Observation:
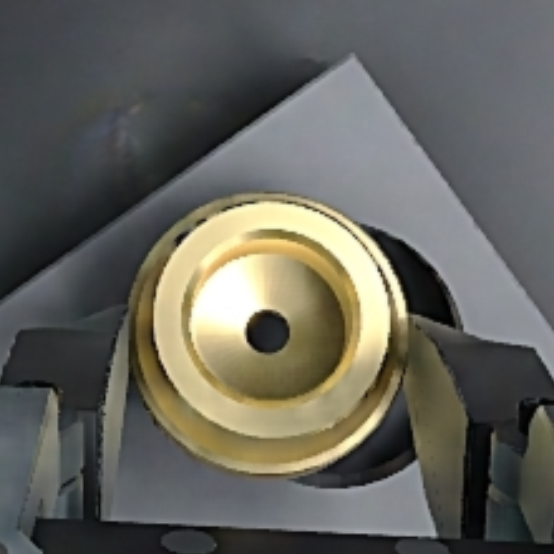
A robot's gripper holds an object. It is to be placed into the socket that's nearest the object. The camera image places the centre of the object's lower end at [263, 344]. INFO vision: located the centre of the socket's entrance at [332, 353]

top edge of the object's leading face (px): [262, 212]
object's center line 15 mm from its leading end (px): [267, 330]
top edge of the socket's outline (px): [331, 219]
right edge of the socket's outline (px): [466, 354]
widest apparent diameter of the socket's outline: 270 px
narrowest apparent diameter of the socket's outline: 264 px
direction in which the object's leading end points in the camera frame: [0.00, 0.27, 0.96]
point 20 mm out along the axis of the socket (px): [333, 362]
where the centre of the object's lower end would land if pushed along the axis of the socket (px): [265, 340]

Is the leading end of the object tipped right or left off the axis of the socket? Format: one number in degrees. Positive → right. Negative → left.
-4.3

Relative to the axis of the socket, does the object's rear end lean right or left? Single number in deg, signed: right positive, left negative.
4.3

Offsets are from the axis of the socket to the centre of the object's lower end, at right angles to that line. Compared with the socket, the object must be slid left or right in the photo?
Right

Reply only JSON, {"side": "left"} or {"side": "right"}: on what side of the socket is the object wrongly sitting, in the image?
{"side": "left"}

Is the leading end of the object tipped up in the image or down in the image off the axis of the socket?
down

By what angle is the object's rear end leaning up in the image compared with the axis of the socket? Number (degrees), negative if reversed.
10.9

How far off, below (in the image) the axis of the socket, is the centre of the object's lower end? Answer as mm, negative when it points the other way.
-2

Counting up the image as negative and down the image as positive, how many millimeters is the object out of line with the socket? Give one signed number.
-2 mm
